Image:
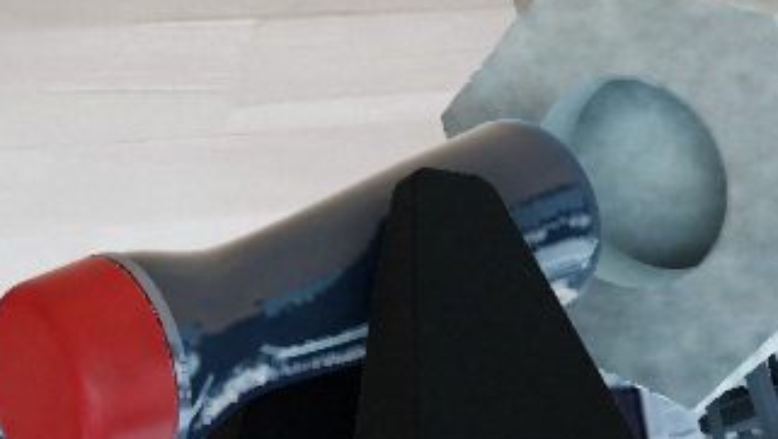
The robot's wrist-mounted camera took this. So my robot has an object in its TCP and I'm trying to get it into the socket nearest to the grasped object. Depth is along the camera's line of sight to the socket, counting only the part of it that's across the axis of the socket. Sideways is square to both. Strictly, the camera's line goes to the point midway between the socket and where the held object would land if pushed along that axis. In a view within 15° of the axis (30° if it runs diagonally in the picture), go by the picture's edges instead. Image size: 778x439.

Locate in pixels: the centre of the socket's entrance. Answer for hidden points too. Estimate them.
[624, 180]
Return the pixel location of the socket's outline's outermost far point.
[539, 210]
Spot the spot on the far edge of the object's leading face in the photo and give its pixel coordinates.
[462, 234]
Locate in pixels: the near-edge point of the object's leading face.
[596, 187]
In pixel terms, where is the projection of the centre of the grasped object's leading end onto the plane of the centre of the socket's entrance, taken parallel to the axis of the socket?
[566, 197]
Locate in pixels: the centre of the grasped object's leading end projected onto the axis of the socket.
[585, 194]
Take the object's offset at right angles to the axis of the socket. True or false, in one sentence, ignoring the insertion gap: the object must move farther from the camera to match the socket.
False, it must not move farther from the camera.
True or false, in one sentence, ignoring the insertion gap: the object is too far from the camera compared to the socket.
True, it is too far from the camera.
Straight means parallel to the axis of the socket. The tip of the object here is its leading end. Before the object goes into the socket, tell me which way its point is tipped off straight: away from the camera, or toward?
Toward
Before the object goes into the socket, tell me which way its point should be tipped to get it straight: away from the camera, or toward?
Away
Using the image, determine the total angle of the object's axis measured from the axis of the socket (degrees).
10°
